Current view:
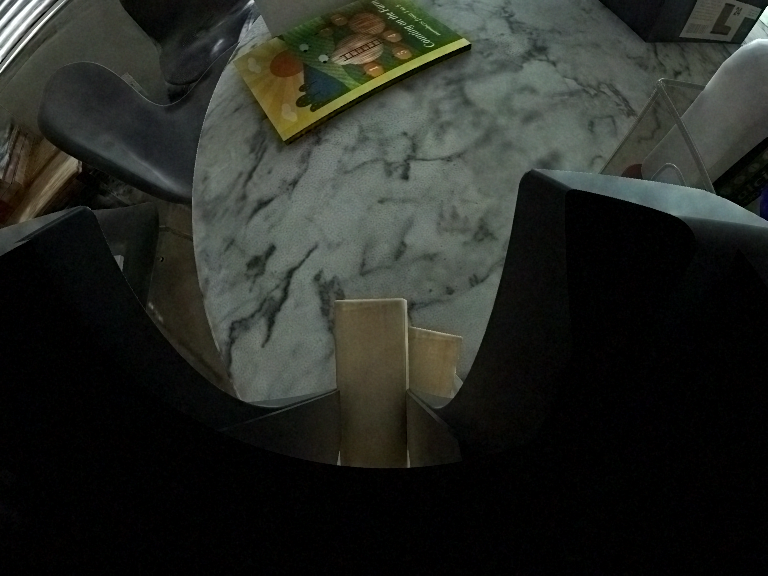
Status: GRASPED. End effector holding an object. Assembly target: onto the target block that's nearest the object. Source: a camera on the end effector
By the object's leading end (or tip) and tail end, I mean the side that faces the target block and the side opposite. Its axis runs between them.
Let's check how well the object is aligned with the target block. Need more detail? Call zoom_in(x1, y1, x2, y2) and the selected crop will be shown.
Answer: zoom_in(220, 230, 540, 550)
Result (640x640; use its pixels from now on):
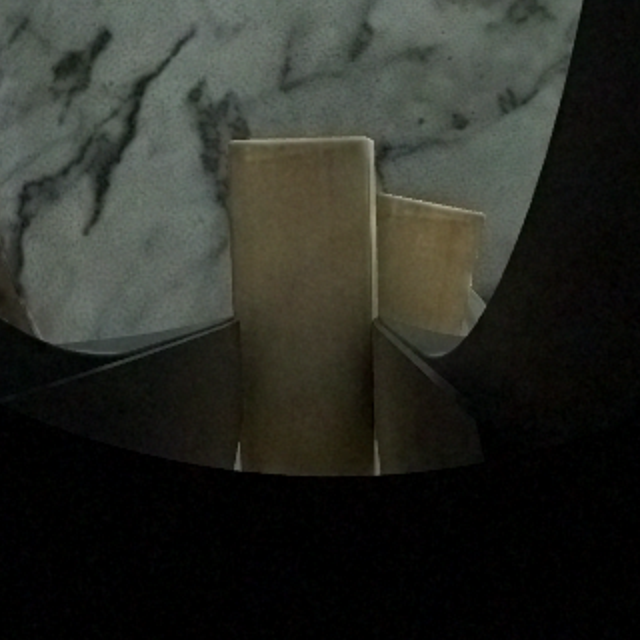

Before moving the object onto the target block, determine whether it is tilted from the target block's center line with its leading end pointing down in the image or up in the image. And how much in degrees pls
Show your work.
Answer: Leading end at (314, 337)
10 mm back along its center line: (306, 351)
If it were straight, that would be at (305, 341)
The difference has a component of 9.6 px down in the image
At about 5.52 px/mm, that's 9.6 / 5.52 = 1.7 mm
Its tail end leans asin(1.7 / 10) = 10° that way, so its leading end points up in the image
So: up, 10°

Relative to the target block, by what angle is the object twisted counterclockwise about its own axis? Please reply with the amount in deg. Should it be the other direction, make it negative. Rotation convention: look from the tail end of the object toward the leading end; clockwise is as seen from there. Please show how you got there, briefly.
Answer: Across its leading end, its midline runs from (252, 336) to (378, 338)
Matched to the target block, that would run from (253, 322) to (377, 352)
So it's rolled about 13° counterclockwise
So: 13

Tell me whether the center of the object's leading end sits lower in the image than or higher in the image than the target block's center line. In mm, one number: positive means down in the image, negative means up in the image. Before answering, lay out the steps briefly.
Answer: Leading end at (314, 337), target block at (393, 372)
Gap along the axis ≈ 18.5 mm
Pushed straight on, it lands at (328, 332)
Its miss has a component of 39.7 px up in the image
Scale that way ≈ 4.54 px/mm
Offset = 39.7 / 4.54 = 8.7 mm
So: -8.7

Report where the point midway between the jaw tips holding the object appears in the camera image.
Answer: (302, 337)

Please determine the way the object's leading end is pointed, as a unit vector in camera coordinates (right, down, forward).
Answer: [0.13, 0.07, 0.99]
